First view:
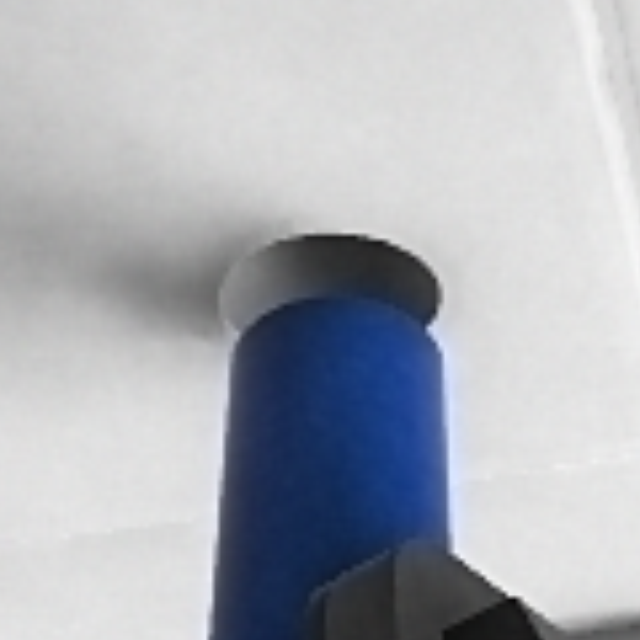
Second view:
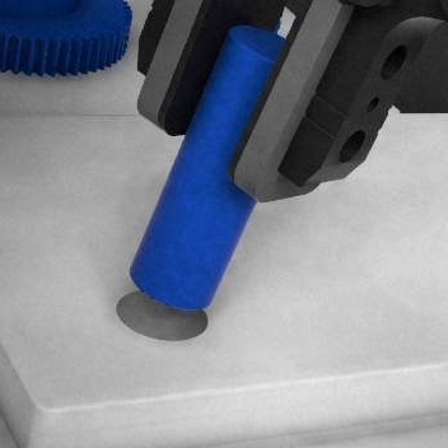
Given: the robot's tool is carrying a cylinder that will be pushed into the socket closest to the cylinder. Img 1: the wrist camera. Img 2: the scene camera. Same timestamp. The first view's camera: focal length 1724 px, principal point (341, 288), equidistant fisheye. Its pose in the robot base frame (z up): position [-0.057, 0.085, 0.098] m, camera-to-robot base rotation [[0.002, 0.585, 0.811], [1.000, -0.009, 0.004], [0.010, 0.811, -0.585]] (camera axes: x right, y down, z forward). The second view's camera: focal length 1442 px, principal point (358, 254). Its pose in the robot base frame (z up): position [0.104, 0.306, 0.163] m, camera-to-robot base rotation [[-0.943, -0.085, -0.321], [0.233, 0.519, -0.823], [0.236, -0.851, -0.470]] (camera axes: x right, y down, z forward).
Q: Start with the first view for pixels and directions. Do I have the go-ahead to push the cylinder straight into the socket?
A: No. Tilt the cylinder's back end 11.0° away from the camera, pivoting on its leading end. Then guide it straight in.
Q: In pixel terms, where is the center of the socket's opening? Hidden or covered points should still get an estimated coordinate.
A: (330, 301)
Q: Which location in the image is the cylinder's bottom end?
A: (337, 368)
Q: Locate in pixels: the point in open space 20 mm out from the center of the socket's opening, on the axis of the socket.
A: (332, 531)
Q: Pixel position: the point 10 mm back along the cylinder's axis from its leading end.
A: (335, 469)
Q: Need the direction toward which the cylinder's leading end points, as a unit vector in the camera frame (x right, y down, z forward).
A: [0.01, -0.68, 0.73]
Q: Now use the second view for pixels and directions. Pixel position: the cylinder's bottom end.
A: (170, 286)
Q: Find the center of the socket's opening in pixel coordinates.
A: (162, 313)
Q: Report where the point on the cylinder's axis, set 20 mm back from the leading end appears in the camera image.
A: (210, 193)
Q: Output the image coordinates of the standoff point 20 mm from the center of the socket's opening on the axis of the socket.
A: (182, 220)
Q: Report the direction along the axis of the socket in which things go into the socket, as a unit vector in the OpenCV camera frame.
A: [-0.24, 0.85, 0.47]
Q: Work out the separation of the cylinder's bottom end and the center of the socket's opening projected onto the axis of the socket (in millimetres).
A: 6.4
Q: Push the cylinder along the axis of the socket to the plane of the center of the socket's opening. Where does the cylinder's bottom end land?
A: (164, 315)
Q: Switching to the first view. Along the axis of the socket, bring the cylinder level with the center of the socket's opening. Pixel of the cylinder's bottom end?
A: (336, 299)
